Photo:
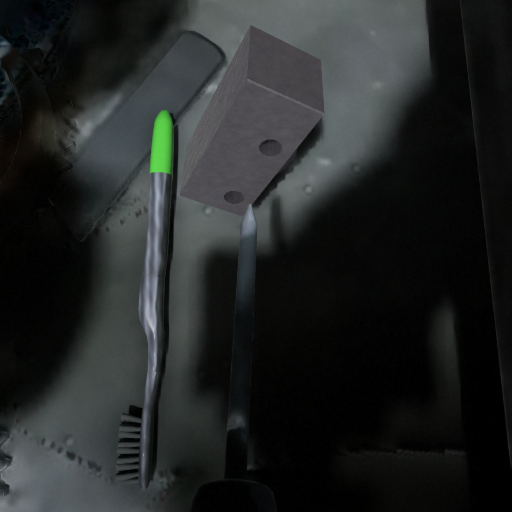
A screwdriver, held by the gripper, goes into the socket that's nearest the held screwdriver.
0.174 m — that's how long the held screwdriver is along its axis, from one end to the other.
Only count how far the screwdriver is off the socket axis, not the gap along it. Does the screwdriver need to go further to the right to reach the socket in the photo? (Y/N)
Y

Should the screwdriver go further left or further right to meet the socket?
right

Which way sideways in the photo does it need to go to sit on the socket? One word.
right

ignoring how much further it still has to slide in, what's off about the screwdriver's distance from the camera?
it's too close

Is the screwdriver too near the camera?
Yes
